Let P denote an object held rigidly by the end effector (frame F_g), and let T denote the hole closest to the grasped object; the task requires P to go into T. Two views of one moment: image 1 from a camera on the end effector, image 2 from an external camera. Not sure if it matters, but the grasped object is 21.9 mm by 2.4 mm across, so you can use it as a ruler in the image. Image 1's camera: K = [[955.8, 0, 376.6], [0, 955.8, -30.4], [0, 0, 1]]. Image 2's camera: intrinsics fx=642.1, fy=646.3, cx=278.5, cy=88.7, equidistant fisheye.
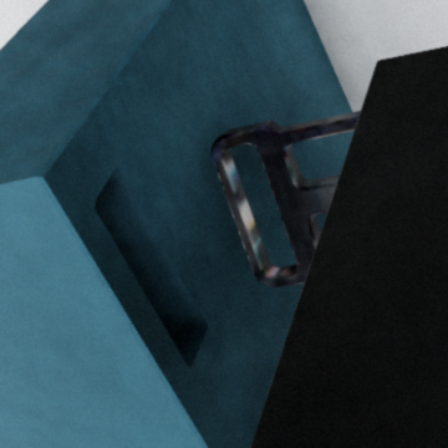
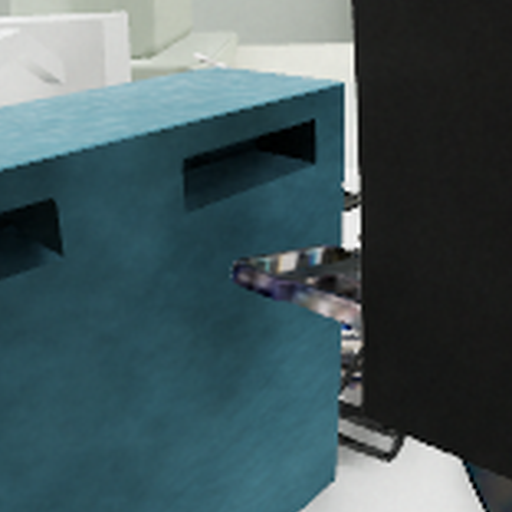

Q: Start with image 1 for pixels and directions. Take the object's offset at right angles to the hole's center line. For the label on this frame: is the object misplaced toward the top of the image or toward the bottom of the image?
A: Top
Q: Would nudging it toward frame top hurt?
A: Yes
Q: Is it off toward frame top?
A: Yes
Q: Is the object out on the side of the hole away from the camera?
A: Yes
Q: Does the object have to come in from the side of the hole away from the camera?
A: Yes
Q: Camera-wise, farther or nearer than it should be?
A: Farther
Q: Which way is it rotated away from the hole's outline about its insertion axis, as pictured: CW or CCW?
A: CW
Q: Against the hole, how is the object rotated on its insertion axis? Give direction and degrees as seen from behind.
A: Clockwise 14°
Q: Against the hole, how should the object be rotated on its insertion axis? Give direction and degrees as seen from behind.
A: Anticlockwise 14°
